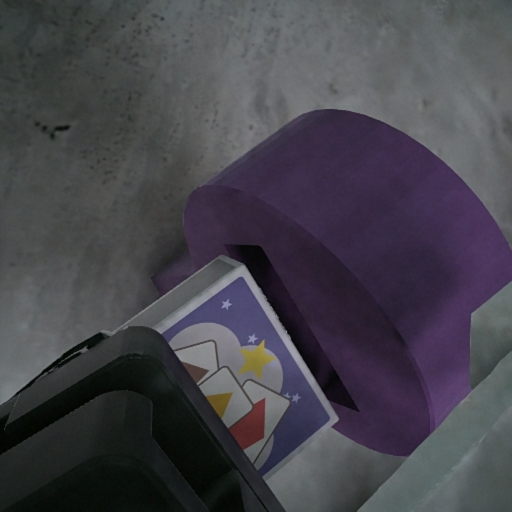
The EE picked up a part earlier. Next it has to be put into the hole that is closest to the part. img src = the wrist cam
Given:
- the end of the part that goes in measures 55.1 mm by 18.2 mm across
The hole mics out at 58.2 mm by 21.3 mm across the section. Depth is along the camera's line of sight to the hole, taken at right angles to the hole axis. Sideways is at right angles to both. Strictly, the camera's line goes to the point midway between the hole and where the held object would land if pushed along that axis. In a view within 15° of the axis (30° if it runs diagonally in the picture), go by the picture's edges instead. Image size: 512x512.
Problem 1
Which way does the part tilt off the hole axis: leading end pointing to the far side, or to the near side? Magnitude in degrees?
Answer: near side, 9°
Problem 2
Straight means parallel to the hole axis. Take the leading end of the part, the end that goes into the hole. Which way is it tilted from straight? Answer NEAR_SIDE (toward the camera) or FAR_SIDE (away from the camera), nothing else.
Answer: NEAR_SIDE
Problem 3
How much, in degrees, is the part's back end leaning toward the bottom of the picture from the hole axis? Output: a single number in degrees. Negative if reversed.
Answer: -5
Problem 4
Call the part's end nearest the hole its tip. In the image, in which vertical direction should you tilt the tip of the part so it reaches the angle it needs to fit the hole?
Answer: Up
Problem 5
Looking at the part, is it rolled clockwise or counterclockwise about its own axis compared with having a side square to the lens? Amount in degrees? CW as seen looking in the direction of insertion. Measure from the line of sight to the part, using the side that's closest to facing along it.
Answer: clockwise, 27°
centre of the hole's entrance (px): (291, 328)
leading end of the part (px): (282, 336)
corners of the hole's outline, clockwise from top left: (223, 244), (260, 245), (360, 412), (317, 395)
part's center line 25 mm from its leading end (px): (210, 391)
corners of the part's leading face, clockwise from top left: (222, 252), (245, 262), (341, 419), (312, 396)
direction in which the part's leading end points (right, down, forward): [0.79, -0.57, 0.23]
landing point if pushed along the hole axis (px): (291, 327)
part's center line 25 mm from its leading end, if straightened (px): (216, 395)
